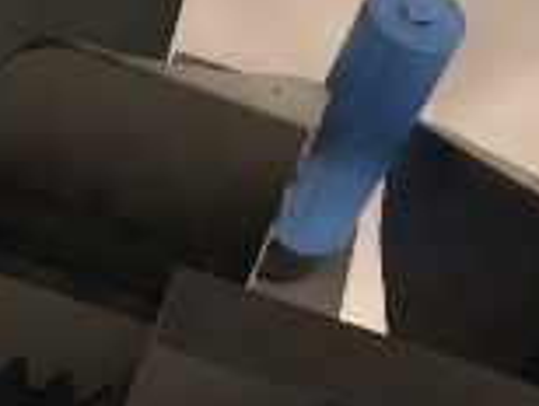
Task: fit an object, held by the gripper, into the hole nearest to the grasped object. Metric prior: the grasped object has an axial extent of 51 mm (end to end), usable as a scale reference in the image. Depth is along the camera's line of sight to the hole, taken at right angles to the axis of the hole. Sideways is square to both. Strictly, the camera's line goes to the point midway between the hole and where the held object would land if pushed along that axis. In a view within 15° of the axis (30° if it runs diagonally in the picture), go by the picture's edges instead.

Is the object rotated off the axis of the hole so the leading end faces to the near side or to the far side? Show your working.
Leading end at (305, 221)
50 mm back along its center line: (417, 10)
If it were straight, that would be at (402, 29)
The difference has a component of 24.2 px to the far side
At about 5.37 px/mm, that's 24.2 / 5.37 = 4.5 mm
Its rear end leans asin(4.5 / 50) = 5° that way, so its leading end points to the near side
Answer: near side
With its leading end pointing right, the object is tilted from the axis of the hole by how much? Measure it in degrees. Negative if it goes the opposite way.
-1
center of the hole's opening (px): (277, 240)
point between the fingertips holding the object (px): (363, 123)
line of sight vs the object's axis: 40°
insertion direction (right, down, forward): [-0.25, 0.54, 0.80]
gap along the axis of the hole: 8.4 mm
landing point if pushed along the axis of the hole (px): (292, 246)
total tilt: 5°
